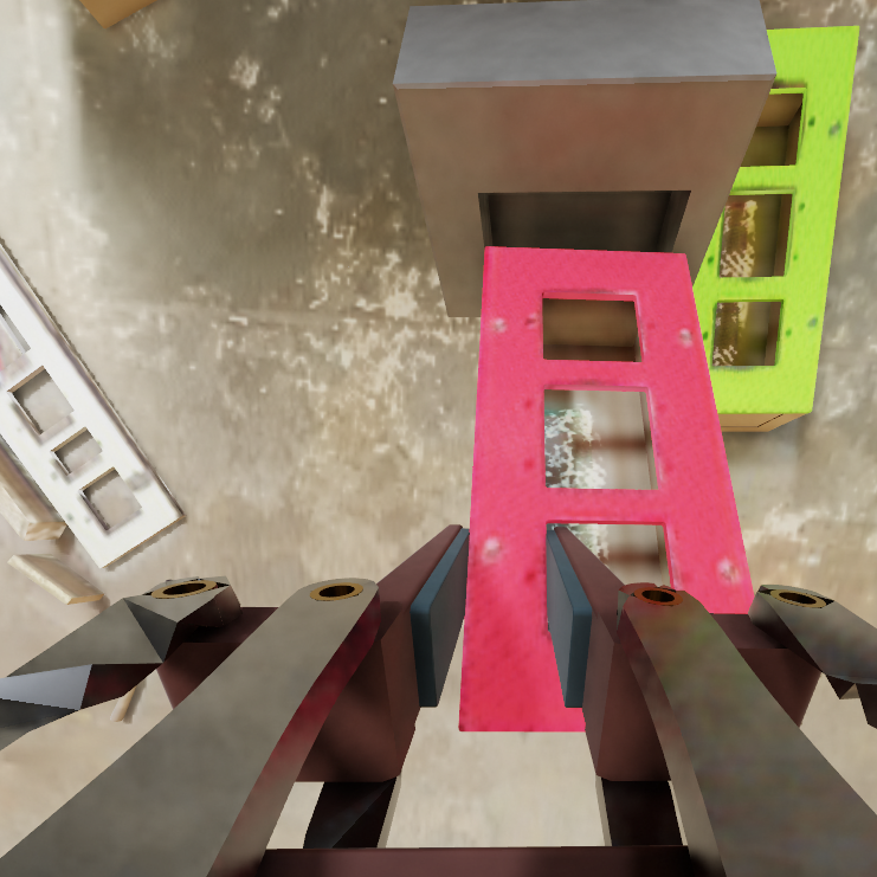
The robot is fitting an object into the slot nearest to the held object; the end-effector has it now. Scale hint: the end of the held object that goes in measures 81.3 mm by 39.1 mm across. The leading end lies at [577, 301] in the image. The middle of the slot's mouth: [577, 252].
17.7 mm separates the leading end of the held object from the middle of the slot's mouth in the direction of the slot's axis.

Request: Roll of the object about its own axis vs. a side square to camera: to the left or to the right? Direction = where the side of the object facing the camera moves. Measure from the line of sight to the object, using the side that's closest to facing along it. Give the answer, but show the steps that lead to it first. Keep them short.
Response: Across its leading end, its midline runs from [488, 299] to [666, 304]
Square to the camera, that would run from [491, 320] to [672, 281]
So it's rolled about 13° to the right
Answer: right

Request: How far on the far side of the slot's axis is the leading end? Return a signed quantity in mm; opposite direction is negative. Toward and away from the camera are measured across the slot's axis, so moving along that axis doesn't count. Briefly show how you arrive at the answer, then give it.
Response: Leading end at [577, 301], slot at [577, 252]
Gap along the axis ≈ 17.7 mm
Pushed straight in, it lands at [577, 273]
Its miss has a component of 20.5 px further from the camera
Scale that way ≈ 2.49 px/mm
Offset = 20.5 / 2.49 = 8.2 mm
Answer: 8.2

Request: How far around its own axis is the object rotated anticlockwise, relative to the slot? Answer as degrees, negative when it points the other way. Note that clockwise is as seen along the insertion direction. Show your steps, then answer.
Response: Across its leading end, its midline runs from [488, 299] to [666, 304]
Matched to the slot, that would run from [488, 304] to [668, 299]
So it's rolled about 3° clockwise
Answer: -3

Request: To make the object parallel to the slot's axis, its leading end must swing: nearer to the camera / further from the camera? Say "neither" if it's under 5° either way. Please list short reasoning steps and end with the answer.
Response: Leading end at [577, 301]
50 mm back along its center line: [582, 387]
If it were straight, that would be at [577, 392]
The difference has a component of 3.9 px nearer to the camera
At about 1.92 px/mm, that's 3.9 / 1.92 = 2.0 mm
Its tail end leans asin(2.0 / 50) = 2° that way, so its leading end points further from the camera
Answer: neither

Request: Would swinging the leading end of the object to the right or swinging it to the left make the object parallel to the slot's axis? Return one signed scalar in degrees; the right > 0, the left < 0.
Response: 2

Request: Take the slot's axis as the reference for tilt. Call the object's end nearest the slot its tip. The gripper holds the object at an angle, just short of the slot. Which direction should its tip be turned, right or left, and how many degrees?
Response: Right, 2 degrees
